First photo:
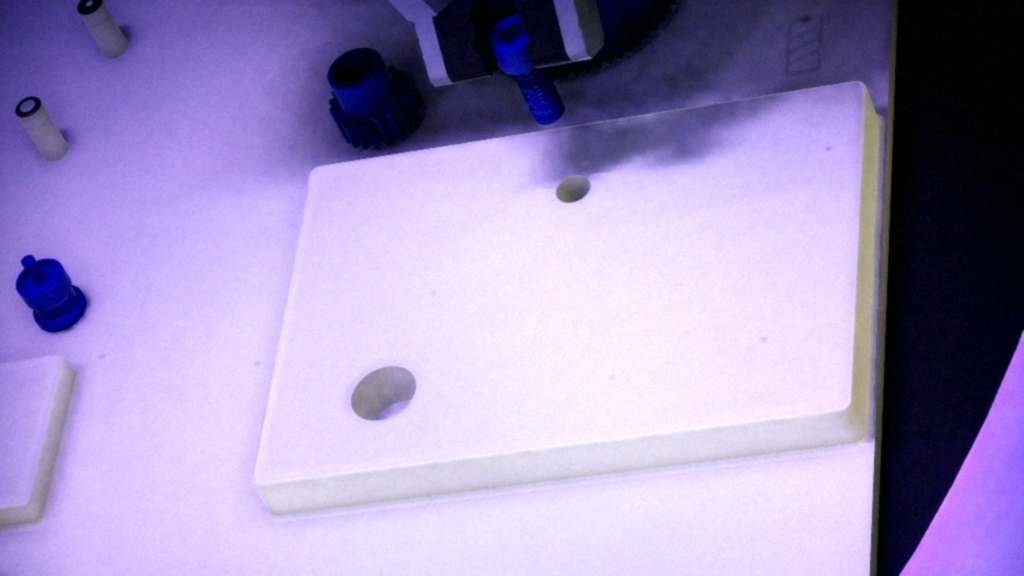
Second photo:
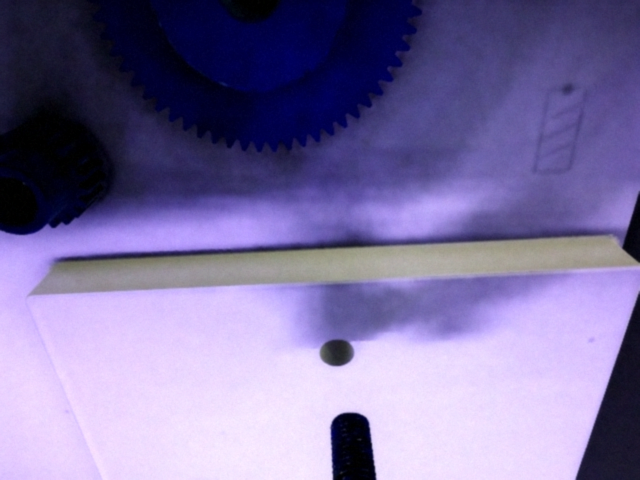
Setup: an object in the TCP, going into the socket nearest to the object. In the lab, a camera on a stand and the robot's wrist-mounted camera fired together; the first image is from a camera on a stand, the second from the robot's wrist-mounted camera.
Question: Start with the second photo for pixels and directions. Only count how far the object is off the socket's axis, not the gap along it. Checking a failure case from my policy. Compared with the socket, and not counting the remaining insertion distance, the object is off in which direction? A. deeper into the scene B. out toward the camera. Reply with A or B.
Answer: B
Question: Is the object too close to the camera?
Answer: Yes.
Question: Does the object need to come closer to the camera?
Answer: No.
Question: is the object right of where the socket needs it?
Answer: yes
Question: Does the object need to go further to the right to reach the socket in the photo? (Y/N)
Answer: N
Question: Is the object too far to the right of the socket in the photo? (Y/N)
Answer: Y
